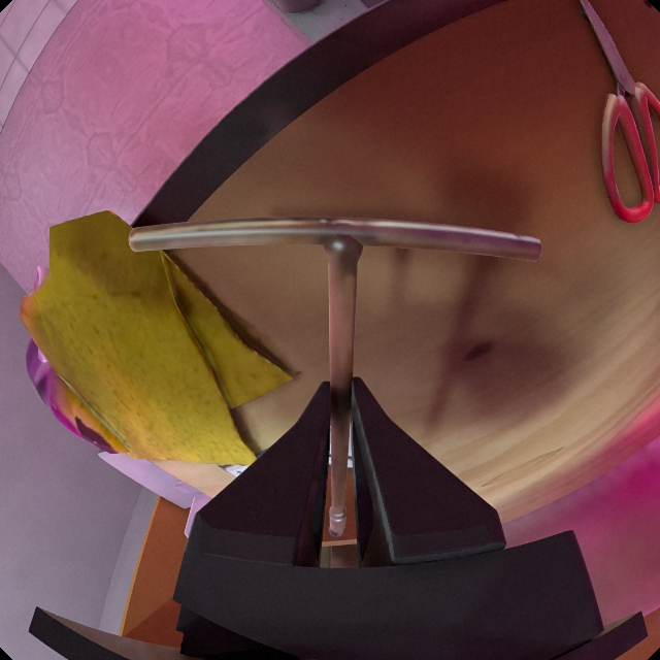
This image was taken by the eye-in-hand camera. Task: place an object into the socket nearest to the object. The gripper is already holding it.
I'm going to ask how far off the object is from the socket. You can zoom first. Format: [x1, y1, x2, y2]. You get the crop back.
[280, 480, 390, 590]
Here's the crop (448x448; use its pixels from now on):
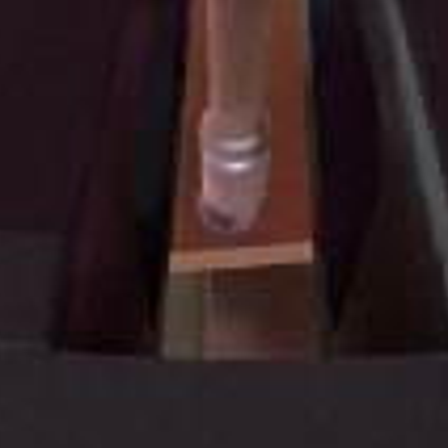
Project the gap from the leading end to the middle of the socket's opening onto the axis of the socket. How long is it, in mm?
26.4 mm
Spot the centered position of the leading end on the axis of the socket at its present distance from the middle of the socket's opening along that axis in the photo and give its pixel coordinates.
[279, 166]
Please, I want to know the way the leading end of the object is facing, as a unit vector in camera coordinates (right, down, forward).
[0.01, 0.82, 0.58]
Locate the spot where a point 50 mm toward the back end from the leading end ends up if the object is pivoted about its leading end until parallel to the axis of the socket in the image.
[358, 94]
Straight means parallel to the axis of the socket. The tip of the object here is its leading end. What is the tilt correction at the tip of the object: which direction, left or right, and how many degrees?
Left, 21°
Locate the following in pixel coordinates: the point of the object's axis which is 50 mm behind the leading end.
[237, 87]
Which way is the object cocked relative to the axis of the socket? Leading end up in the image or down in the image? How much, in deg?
Down, 1°
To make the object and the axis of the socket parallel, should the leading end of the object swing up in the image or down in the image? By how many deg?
Up, 1°
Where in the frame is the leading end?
[234, 191]
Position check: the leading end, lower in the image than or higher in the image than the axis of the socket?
Lower
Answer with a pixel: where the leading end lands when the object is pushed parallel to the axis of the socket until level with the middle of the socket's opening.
[183, 228]
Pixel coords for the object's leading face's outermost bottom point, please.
[234, 219]
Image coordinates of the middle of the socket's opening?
[226, 205]
